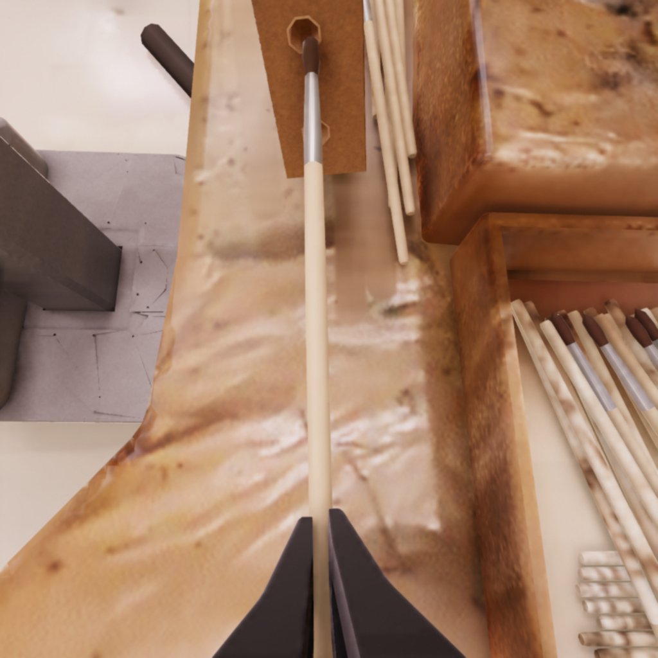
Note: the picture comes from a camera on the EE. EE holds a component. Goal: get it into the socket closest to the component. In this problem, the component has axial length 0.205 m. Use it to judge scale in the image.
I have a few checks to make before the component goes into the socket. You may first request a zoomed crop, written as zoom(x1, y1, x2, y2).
zoom(270, 0, 380, 110)
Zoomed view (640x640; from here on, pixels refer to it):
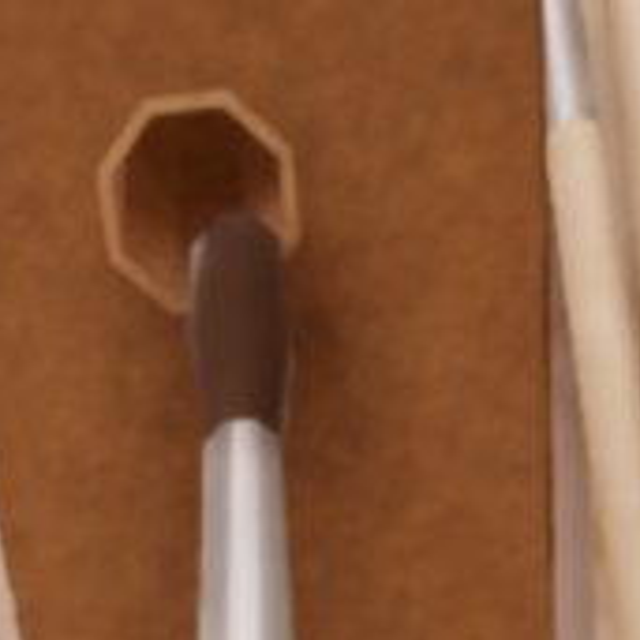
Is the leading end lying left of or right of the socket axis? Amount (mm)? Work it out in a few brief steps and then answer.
Leading end at (237, 205), socket at (199, 206)
Gap along the axis ≈ 1.4 mm
Pushed straight in, it lands at (237, 194)
Its miss has a component of 38.2 px right
Scale that way ≈ 16.74 px/mm
Offset = 38.2 / 16.74 = 2.3 mm
So: Right, 2.3 mm
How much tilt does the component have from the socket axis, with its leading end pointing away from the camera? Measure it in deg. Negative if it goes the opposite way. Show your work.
If it were straight, the component would be seen about 23° from end-on
It's seen about 40° from end-on
Its tail end leans 40 - 23 = 17° farther from the camera, so its leading end points closer to the camera
So: -17
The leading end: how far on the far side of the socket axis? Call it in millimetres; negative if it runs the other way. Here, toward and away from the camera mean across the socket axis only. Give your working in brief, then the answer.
Leading end at (237, 205), socket at (199, 206)
Gap along the axis ≈ 1.4 mm
Pushed straight in, it lands at (237, 194)
Its miss has a component of 12.4 px closer to the camera
Scale that way ≈ 18.65 px/mm
Offset = 12.4 / 18.65 = 0.7 mm
So: -0.7
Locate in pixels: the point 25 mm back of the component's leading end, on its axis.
(245, 548)
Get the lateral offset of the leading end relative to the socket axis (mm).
2.4 mm
